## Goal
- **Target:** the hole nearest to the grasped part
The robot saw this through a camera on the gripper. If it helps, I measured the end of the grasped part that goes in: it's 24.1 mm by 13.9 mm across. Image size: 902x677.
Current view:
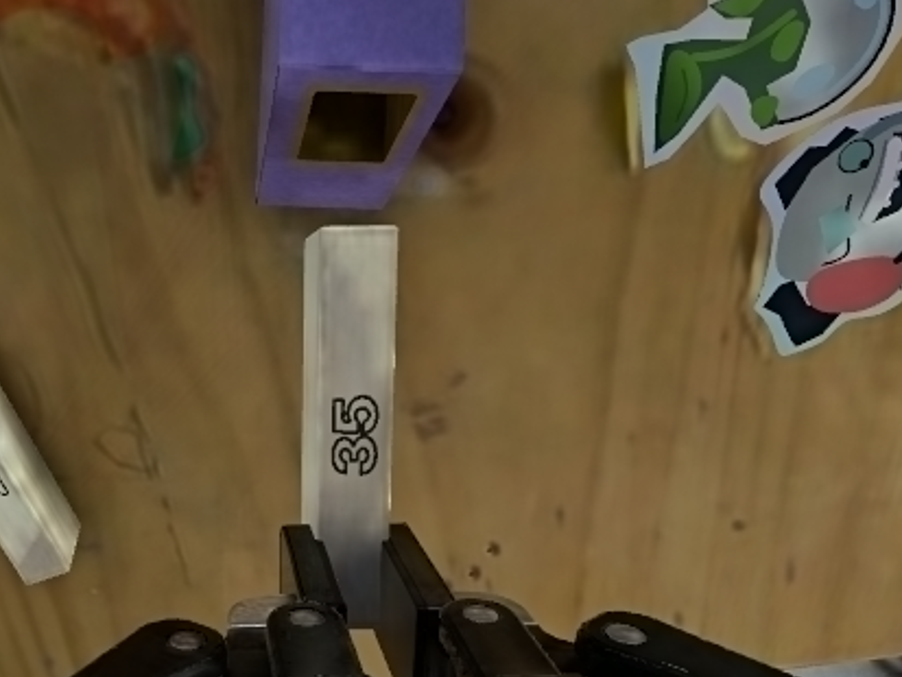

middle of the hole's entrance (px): [352, 130]
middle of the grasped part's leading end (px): [348, 231]
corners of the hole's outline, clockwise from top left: [314, 90], [418, 94], [383, 163], [296, 159]
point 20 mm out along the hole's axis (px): [348, 234]
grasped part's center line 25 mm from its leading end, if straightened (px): [343, 361]
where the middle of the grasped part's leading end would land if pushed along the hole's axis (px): [351, 139]
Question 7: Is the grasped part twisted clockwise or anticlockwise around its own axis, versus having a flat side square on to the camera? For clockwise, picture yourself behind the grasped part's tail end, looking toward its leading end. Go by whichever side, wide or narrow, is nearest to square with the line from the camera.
clockwise
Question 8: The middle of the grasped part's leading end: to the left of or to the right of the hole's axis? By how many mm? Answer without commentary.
0 mm
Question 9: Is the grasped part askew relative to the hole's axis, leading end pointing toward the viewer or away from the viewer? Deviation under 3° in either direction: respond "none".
toward
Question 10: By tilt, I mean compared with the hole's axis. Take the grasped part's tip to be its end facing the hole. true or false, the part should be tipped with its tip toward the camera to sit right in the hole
false
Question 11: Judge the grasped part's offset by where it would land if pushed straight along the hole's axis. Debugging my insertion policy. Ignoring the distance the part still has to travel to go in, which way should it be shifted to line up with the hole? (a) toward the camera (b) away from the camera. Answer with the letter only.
a
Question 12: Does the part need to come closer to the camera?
Yes.
